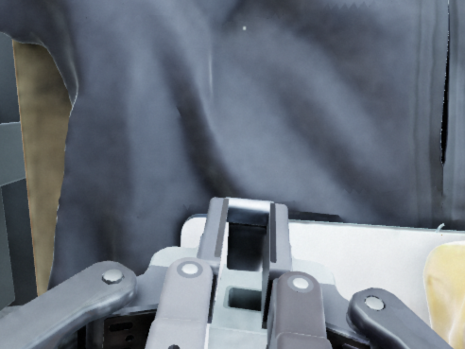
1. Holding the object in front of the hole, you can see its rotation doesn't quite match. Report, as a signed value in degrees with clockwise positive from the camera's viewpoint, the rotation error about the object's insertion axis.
-3.4 degrees
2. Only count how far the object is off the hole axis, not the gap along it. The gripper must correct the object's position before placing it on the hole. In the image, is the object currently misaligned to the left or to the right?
To the left
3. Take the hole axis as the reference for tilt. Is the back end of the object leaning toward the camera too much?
No
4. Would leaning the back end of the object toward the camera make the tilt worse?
No
